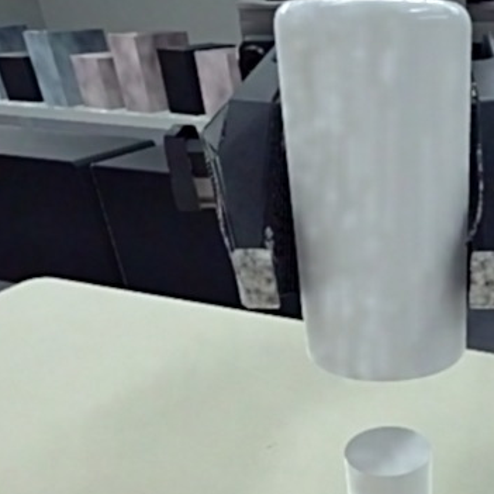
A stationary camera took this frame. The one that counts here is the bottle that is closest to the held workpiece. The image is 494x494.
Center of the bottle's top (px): (387, 445)
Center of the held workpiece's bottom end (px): (386, 349)
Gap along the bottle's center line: 15.8 mm
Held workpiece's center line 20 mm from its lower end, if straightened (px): (380, 212)
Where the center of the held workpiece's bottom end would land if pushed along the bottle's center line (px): (390, 435)
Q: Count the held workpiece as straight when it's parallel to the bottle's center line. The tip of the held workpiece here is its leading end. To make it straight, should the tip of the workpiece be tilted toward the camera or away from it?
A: The tip should be tilted 4° away from the camera.
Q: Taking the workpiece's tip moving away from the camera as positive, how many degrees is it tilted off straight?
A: -4°
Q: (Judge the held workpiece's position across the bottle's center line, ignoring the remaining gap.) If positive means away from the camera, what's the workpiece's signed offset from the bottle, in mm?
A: +3.0 mm
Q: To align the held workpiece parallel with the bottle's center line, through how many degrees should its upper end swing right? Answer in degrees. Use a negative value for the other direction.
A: 0
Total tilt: 4°
